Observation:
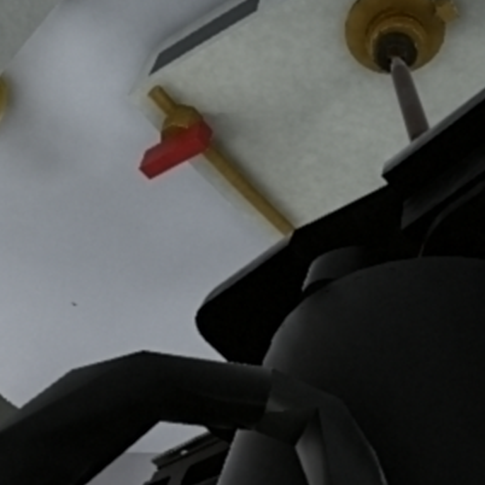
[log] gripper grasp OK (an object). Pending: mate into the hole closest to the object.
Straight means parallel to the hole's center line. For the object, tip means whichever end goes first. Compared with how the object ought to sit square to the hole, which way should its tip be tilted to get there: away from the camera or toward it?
Toward it
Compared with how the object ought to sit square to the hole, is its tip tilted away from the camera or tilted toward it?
Away from the camera
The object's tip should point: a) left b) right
b
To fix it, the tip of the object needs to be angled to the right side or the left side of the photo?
It needs to be angled to the right side.
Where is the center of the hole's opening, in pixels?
(395, 56)
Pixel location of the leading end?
(396, 60)
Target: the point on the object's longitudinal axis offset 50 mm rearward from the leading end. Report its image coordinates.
(417, 128)
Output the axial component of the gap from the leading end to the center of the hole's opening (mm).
2.4 mm
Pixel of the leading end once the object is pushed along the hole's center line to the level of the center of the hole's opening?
(396, 57)
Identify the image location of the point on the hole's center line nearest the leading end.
(396, 59)
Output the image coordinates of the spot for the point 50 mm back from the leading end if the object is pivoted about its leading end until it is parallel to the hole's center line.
(407, 140)
